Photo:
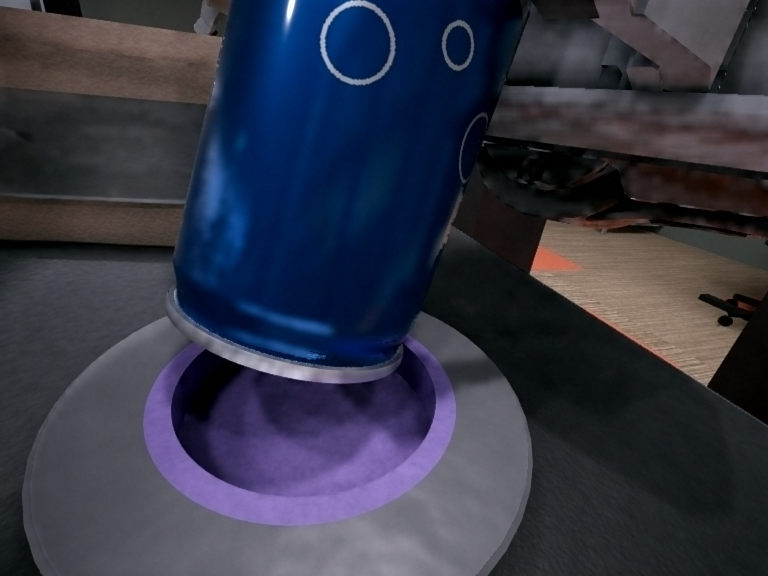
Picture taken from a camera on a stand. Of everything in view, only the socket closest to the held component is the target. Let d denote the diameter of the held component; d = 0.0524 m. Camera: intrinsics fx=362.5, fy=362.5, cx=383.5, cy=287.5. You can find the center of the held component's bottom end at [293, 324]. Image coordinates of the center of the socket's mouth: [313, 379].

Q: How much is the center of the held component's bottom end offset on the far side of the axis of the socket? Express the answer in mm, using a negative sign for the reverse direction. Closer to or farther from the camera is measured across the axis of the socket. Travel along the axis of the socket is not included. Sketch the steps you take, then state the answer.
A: Bottom at [293, 324], socket at [313, 379]
Gap along the axis ≈ 11.3 mm
Pushed straight in, it lands at [293, 363]
Its miss has a component of 15.5 px away from the camera
Scale that way ≈ 2.72 px/mm
Offset = 15.5 / 2.72 = 5.7 mm
Answer: 5.7
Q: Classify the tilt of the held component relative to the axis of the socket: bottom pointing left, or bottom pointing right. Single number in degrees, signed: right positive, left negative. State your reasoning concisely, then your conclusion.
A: Bottom at [293, 324]
50 mm back along its center line: [360, 100]
If it were straight, that would be at [297, 73]
The difference has a component of 67.0 px right
At about 5.43 px/mm, that's 67.0 / 5.43 = 12.3 mm
Its top leans asin(12.3 / 50) = 14° that way, so its bottom points left
Answer: -14
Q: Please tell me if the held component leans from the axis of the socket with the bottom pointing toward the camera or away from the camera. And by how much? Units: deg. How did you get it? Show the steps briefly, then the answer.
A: If it were straight, the held component would be seen about 58° from end-on
It's seen about 70° from end-on
Its top leans 70 - 58 = 12° away from the camera, so its bottom points toward the camera
Answer: toward, 12°
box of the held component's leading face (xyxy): [163, 283, 400, 385]
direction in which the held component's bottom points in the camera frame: [-0.32, 0.93, 0.18]
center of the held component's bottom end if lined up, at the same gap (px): [315, 338]
